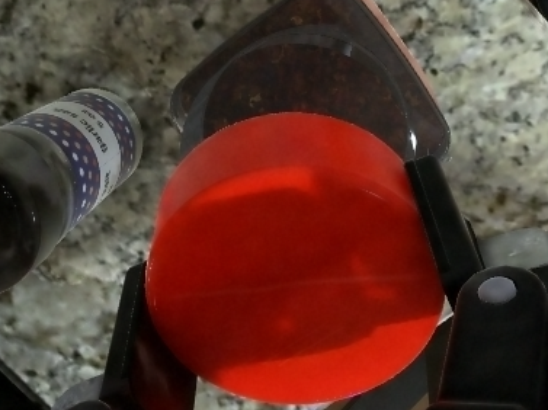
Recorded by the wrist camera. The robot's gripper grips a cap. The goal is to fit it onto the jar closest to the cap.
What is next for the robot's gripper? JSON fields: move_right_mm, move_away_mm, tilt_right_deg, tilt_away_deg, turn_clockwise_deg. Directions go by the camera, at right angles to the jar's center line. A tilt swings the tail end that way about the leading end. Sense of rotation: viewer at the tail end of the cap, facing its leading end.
{"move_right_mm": -3.7, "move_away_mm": -12.2, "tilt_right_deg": -10, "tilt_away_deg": -11, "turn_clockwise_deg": 0}
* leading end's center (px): (290, 231)
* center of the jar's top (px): (293, 162)
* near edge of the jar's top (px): (329, 47)
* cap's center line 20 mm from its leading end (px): (292, 293)
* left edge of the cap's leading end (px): (158, 203)
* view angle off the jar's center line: 16°
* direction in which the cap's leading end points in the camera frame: [0.03, -0.49, 0.87]
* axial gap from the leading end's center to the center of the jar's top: 8 mm
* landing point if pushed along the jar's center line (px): (294, 218)
